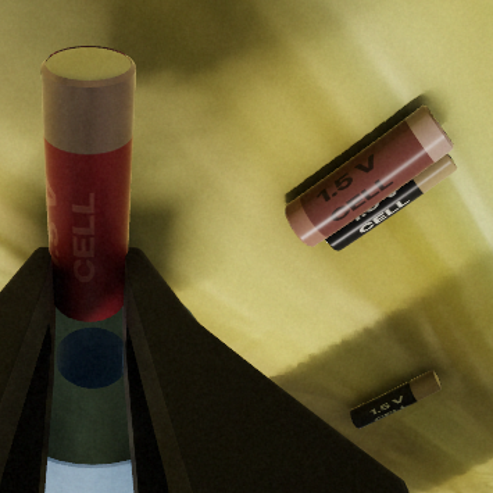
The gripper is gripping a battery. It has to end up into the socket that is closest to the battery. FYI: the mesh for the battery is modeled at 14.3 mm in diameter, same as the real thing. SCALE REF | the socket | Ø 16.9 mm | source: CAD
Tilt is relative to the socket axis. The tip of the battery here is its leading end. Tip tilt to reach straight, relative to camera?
6° away from the camera.

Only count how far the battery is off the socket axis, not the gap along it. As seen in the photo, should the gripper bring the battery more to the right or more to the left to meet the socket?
It should bring it more to the right.

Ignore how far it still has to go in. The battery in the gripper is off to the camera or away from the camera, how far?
To the camera, 2 mm.

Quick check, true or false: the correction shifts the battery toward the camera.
False

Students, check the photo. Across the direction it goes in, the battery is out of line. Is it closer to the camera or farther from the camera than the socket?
Closer
